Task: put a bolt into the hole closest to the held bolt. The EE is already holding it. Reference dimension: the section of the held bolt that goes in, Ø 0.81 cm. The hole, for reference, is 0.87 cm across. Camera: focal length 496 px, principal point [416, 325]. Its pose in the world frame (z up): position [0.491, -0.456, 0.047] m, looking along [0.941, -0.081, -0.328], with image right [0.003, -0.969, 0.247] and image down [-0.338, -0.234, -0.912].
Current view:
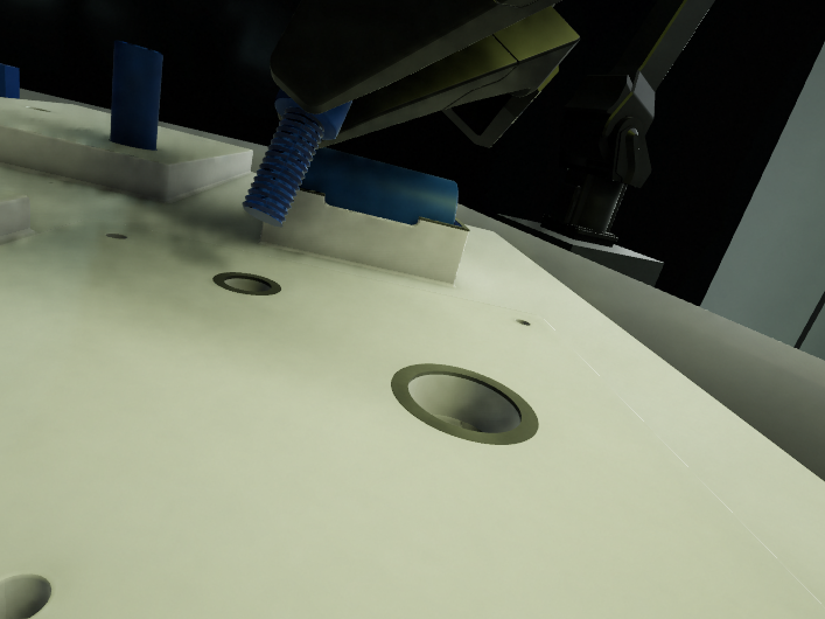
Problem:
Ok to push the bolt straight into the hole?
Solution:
No. Swing the bolt's top 15° left and 23° to the near side, pivoting on its bottom. Shift the bolt 1 mm left. Then push it straight in.
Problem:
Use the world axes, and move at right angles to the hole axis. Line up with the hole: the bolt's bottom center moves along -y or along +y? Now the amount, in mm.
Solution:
+y, 1 mm
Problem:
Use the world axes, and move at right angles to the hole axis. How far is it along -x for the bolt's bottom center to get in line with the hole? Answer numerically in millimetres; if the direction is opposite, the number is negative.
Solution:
0
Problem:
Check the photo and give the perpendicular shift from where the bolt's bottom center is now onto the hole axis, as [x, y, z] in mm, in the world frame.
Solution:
[-0.4, 0.7, 0.0]
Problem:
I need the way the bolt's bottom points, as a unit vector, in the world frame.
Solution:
[-0.43, 0.15, -0.89]
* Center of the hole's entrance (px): [247, 283]
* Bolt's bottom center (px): [262, 216]
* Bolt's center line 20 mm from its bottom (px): [304, 122]
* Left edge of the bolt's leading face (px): [240, 206]
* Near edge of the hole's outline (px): [246, 290]
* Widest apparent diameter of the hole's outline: 48 px
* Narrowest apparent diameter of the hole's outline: 14 px
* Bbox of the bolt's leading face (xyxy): [240, 205, 283, 227]
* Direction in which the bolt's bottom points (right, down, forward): [-0.37, 0.92, -0.13]
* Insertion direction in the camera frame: [-0.25, 0.91, 0.33]
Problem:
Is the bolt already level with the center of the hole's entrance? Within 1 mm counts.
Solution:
No
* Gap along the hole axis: 13 mm
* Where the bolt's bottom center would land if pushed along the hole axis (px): [252, 283]
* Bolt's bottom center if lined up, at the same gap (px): [257, 215]
